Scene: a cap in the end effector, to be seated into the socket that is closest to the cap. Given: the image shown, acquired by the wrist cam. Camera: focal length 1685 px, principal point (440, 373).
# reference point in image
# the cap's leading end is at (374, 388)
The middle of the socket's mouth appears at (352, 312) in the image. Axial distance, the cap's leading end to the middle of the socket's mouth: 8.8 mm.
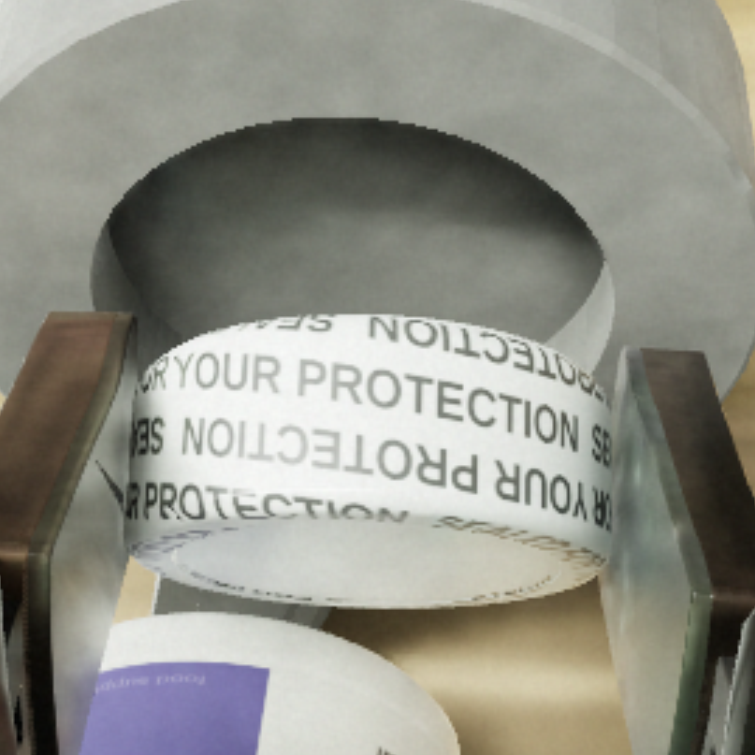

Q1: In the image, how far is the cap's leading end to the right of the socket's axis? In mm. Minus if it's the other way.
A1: 2.3

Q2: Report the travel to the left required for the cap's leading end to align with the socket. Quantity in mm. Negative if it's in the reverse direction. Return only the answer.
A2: 2.3

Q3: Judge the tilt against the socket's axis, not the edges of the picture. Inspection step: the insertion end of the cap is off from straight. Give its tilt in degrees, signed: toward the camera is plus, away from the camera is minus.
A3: 21°

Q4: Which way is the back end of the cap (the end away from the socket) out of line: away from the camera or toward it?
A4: Away from the camera

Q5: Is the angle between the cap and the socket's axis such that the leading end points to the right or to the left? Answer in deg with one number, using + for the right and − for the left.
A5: -2

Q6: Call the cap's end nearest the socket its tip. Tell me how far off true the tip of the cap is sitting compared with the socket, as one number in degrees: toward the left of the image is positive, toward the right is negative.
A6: 2°

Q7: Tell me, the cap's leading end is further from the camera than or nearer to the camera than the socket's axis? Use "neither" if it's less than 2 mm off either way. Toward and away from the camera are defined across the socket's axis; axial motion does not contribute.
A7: neither

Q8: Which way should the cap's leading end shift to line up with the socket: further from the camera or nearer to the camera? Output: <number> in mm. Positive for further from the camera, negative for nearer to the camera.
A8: 0.6

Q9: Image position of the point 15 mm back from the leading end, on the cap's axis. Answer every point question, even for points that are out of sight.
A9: (368, 563)

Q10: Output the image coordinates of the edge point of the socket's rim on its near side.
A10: (364, 117)

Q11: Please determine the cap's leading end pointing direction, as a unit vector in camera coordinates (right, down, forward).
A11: [0.02, -0.95, 0.32]

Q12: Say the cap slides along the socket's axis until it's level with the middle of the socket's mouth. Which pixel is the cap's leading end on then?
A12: (378, 310)
